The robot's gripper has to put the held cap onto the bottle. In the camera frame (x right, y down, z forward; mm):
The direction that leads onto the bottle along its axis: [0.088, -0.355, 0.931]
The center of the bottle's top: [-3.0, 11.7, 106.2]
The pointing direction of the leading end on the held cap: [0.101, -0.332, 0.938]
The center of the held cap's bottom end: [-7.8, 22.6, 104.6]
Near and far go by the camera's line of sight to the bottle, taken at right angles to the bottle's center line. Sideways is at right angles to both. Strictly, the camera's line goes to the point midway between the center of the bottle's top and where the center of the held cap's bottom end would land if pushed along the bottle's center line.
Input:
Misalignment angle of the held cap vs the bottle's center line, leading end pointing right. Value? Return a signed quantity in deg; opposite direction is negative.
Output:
1.1
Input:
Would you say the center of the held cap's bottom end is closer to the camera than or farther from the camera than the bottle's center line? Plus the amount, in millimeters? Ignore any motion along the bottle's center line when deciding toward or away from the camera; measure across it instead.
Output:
10.4 mm farther
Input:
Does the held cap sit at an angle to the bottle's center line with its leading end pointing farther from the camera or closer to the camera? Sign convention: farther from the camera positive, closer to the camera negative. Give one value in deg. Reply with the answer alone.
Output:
1.1
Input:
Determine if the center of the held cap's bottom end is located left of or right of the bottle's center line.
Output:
left
